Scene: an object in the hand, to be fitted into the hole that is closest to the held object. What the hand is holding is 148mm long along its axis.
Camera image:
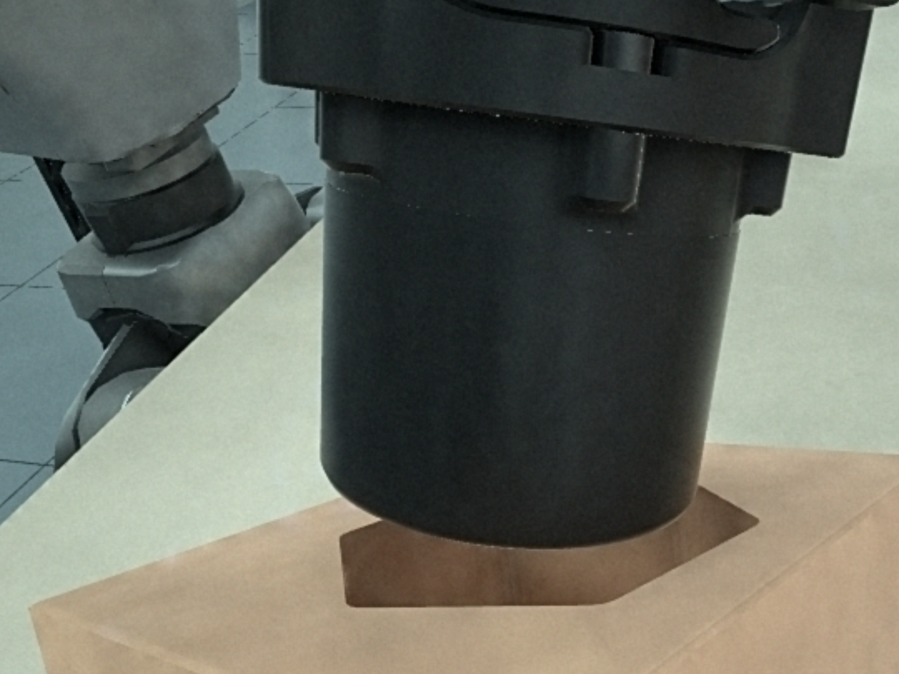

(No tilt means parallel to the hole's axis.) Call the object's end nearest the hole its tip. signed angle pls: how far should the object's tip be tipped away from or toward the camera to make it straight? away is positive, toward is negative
-8°
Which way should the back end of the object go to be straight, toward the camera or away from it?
Away from the camera, by 8°.
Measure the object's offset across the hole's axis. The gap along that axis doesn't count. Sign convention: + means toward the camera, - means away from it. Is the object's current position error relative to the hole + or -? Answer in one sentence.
The error is +.
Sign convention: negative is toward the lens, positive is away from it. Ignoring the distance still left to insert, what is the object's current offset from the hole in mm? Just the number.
-2
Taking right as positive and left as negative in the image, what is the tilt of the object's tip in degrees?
-12°
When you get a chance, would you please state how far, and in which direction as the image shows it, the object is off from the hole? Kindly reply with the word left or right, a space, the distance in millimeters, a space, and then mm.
left 3 mm
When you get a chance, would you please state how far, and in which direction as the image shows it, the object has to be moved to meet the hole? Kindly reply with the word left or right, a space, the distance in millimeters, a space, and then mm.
right 3 mm
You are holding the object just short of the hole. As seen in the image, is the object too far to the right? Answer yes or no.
No
